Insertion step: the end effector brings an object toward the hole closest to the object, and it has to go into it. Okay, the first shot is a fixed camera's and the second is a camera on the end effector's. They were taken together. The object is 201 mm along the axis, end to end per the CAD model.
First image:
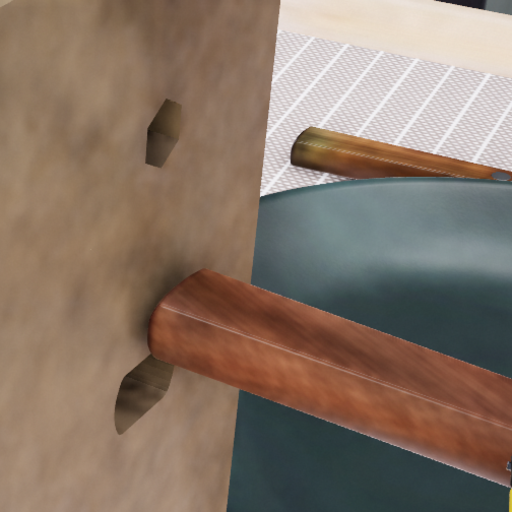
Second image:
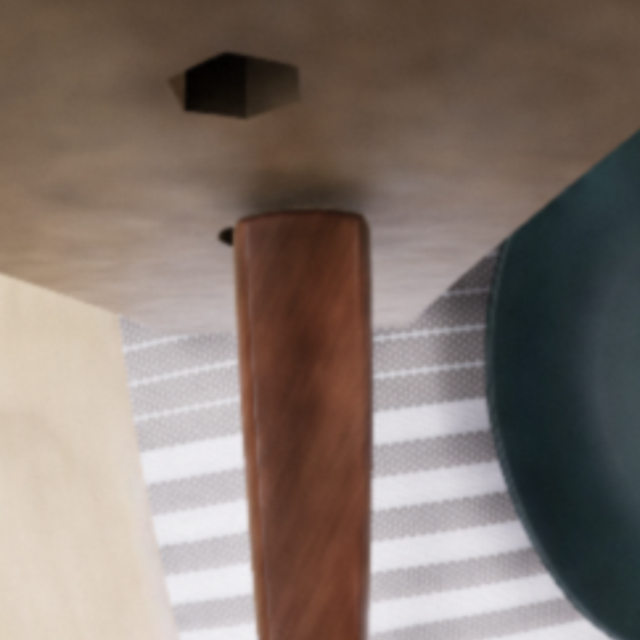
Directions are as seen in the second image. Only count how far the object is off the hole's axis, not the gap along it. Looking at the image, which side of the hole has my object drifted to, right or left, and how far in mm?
Right, 3 mm

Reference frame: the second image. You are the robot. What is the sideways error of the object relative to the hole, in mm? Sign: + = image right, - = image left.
+3 mm

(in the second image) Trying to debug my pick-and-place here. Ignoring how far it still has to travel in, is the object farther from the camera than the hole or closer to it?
Closer

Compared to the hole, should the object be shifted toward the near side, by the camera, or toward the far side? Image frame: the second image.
Toward the far side, 12 mm.
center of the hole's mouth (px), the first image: (145, 386)
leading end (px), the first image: (165, 307)
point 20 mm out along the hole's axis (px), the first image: (264, 431)
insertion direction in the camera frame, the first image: [-0.82, -0.33, 0.47]
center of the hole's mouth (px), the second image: (280, 235)
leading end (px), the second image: (300, 211)
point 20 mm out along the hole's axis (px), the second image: (284, 371)
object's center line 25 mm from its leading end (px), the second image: (307, 411)
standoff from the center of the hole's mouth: 1 mm
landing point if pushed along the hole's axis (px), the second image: (300, 206)
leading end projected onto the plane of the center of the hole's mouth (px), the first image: (162, 306)

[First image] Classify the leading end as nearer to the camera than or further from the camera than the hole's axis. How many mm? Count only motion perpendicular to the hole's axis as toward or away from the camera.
nearer, 4 mm

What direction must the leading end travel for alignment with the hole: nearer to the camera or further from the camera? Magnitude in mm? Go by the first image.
further, 4 mm
